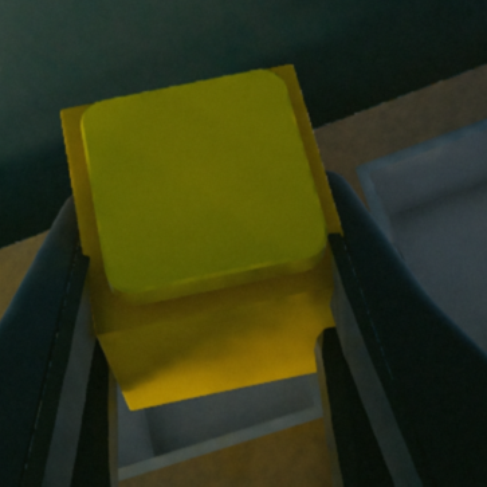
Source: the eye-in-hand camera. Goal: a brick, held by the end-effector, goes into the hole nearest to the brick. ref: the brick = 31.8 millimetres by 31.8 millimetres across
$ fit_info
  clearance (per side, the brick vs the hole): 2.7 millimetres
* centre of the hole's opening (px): (188, 337)
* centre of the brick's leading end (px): (210, 294)
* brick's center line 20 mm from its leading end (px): (206, 246)
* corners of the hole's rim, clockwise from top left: (79, 278), (258, 212), (315, 406), (115, 469)
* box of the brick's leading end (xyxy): [98, 187, 332, 411]
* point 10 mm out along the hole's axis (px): (169, 322)
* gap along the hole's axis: 19.1 mm
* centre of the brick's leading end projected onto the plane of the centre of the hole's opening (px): (244, 325)
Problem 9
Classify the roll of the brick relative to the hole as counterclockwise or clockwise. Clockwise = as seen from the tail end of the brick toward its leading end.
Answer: clockwise
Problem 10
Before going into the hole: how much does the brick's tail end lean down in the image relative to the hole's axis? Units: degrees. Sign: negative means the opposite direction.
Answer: -2
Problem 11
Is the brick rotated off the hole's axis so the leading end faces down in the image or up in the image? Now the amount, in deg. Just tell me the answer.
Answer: 2° down
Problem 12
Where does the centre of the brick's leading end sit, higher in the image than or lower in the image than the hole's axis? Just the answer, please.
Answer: higher
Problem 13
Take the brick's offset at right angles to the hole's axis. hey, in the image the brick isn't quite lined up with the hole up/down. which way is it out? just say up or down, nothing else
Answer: up
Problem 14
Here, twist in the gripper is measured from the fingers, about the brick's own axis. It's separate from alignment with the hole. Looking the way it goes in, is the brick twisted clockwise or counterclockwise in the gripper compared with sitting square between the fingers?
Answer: It's twisted counterclockwise in the gripper.
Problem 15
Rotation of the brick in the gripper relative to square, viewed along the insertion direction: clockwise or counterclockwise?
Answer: Counterclockwise
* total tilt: 17°
